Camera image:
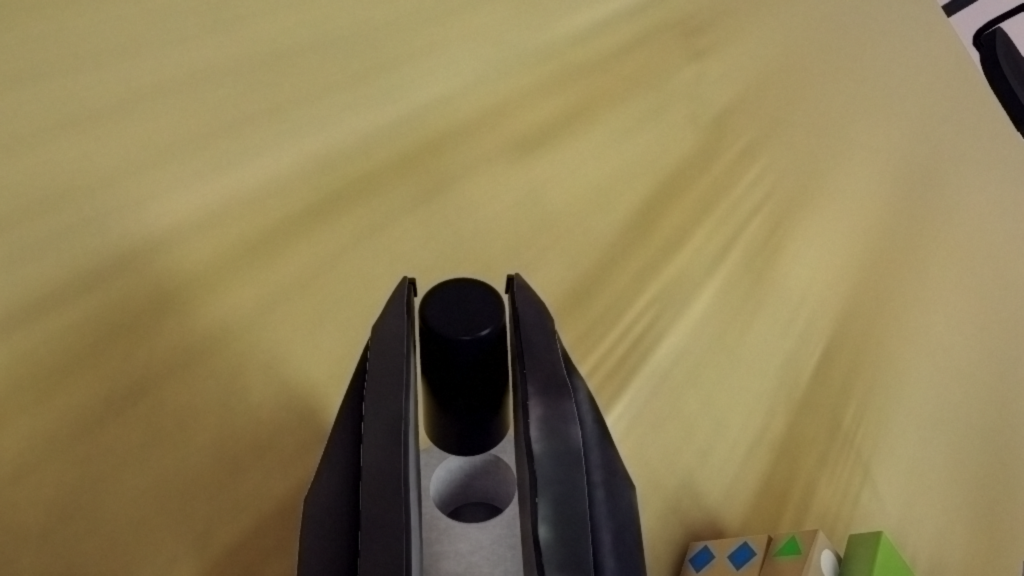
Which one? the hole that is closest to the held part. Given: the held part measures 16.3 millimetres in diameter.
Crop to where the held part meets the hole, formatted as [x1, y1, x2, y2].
[230, 136, 670, 576]
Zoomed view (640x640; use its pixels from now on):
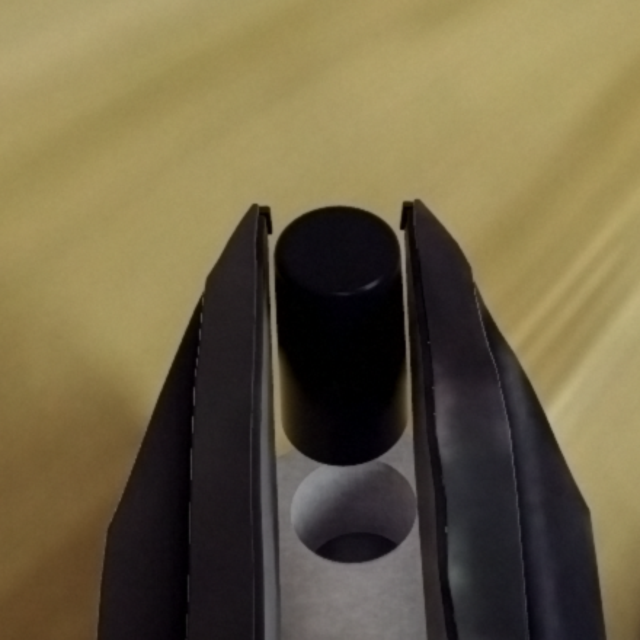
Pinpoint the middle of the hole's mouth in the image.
[353, 507]
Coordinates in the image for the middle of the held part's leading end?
[345, 412]
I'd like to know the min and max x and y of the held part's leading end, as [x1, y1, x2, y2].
[280, 361, 408, 467]
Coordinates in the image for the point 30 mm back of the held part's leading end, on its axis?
[337, 249]
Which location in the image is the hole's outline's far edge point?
[350, 457]
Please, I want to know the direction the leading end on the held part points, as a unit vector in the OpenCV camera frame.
[-0.02, 0.71, 0.70]
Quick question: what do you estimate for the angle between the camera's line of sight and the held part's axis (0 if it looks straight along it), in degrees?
35 deg
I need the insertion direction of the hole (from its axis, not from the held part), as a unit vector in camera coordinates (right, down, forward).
[0.01, 0.78, 0.63]
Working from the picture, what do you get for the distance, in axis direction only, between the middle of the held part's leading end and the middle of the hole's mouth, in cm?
1.98 cm
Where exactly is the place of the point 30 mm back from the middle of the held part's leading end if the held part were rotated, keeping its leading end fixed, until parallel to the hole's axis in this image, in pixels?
[333, 230]
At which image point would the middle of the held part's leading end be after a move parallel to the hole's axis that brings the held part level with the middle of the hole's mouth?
[351, 506]
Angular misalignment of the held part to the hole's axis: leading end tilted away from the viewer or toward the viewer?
Away
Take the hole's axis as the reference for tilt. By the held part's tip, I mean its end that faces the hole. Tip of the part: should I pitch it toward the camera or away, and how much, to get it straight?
Toward, 6°
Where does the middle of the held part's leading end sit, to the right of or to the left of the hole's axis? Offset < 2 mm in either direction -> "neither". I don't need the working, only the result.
neither
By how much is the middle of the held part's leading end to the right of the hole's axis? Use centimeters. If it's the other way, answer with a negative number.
-0.03
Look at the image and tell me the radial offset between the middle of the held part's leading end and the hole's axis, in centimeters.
0.04 cm
